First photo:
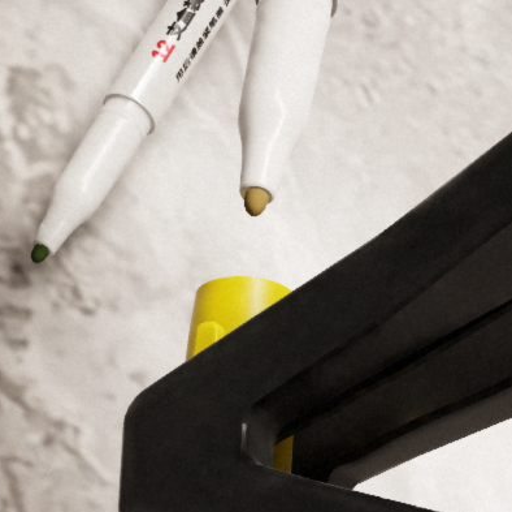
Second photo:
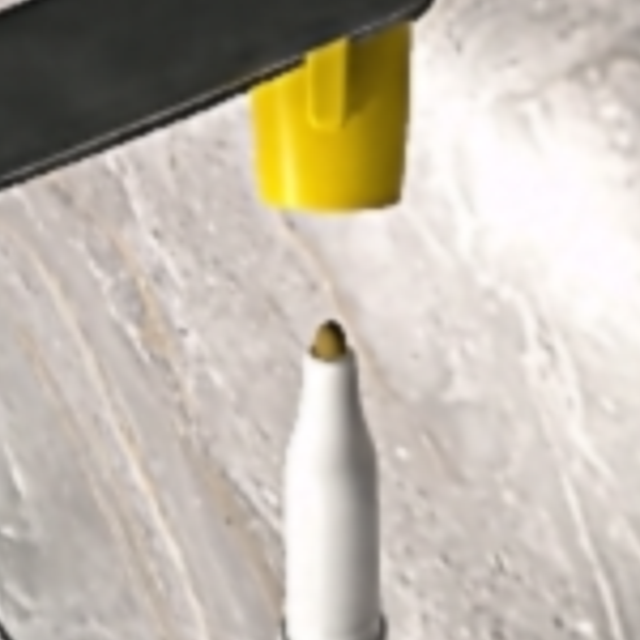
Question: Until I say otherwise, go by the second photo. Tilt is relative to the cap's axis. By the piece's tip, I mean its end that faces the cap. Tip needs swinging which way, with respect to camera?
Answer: Away from the camera.
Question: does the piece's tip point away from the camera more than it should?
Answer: no
